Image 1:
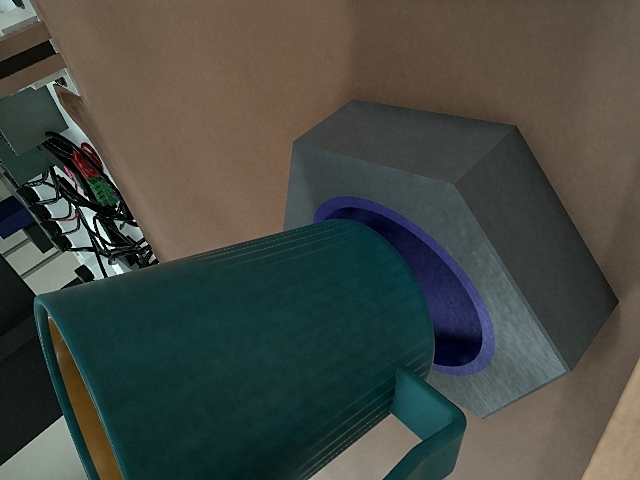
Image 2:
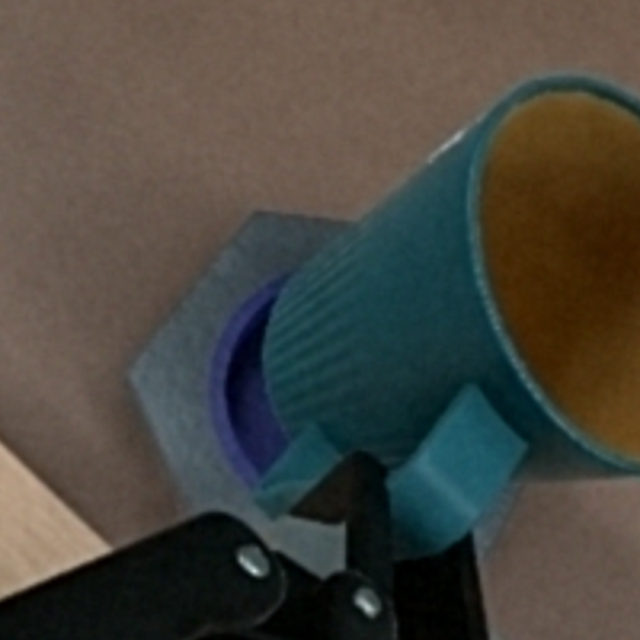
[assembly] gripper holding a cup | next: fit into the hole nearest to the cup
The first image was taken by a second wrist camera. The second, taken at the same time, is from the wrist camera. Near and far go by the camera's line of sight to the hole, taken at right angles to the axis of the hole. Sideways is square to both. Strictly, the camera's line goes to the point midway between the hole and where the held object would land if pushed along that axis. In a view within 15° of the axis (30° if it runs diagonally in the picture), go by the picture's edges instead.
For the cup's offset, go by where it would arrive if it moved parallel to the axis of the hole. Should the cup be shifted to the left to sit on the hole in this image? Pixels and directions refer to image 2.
Yes
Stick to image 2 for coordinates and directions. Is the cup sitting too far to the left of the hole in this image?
No
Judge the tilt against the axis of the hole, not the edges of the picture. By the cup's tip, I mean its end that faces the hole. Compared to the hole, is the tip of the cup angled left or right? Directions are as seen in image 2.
Left.
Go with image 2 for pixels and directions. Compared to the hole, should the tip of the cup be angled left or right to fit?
Right.
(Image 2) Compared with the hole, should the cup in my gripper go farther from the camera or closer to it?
It should go closer to the camera.
